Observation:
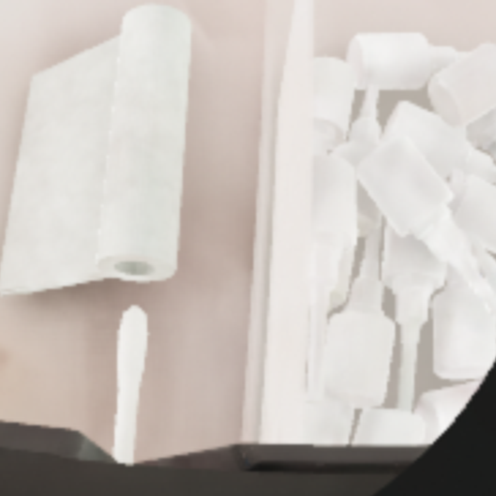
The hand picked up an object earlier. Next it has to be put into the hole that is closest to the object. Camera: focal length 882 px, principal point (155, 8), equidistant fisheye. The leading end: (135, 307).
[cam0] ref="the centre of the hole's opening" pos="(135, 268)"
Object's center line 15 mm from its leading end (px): (127, 403)
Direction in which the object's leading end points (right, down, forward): [0.07, -0.80, 0.59]

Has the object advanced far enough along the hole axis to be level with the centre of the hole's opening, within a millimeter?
No
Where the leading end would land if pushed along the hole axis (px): (139, 258)

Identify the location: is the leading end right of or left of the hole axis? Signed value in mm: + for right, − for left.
0.5

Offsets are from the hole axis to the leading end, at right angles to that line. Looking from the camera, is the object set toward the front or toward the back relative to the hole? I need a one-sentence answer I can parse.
It is set toward the front.

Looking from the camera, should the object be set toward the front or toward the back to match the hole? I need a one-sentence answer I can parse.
It should be set toward the back.
